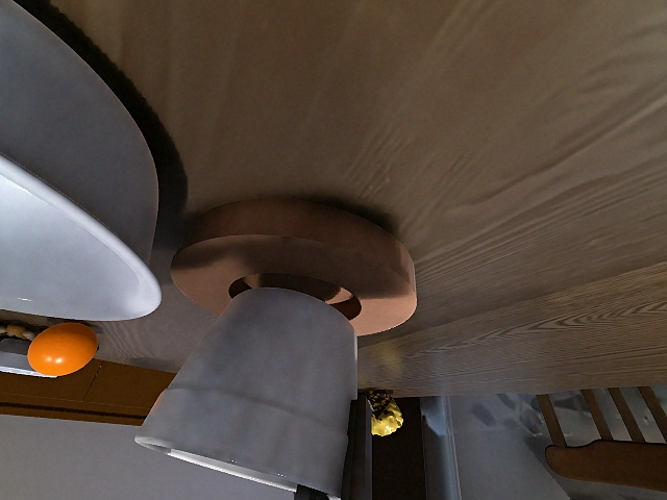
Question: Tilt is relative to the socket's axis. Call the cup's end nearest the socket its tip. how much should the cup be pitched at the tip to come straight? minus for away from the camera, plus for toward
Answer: +10°

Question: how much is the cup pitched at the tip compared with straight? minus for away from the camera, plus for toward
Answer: -10°

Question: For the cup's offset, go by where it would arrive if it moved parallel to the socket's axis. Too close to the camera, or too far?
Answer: Too close.

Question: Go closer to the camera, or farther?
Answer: Farther.

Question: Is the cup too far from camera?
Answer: No

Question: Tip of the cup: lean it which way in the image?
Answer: Left
